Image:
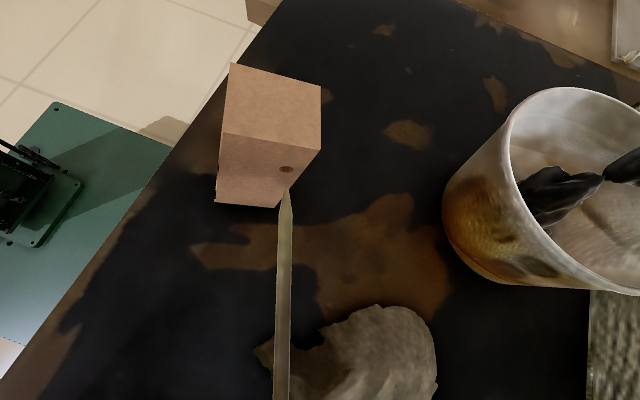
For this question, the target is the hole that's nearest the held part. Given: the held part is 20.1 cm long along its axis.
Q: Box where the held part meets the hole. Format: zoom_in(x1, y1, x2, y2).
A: zoom_in(230, 140, 350, 260)
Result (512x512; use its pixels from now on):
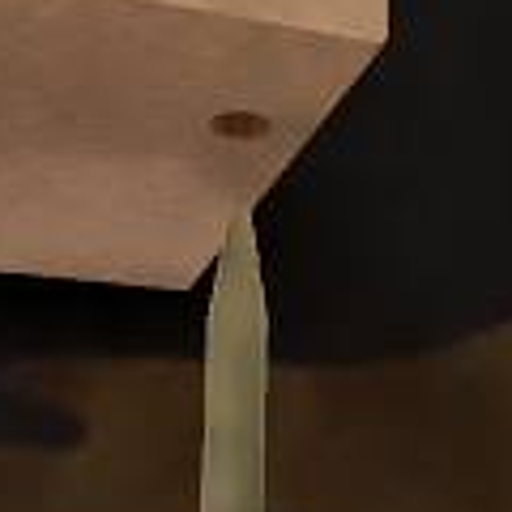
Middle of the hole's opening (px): [241, 125]
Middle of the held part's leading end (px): [240, 207]
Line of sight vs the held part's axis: 71 degrees
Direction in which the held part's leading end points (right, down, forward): [-0.02, -0.96, 0.28]
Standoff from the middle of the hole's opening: 11.8 mm
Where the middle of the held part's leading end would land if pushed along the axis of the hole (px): [243, 108]
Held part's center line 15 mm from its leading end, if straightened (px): [235, 344]
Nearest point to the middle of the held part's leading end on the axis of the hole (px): [237, 222]

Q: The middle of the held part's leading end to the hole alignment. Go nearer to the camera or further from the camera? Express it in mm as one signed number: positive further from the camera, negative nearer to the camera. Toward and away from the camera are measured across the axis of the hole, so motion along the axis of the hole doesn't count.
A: 4.6

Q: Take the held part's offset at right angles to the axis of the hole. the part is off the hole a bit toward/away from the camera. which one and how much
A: toward, 4.6 mm
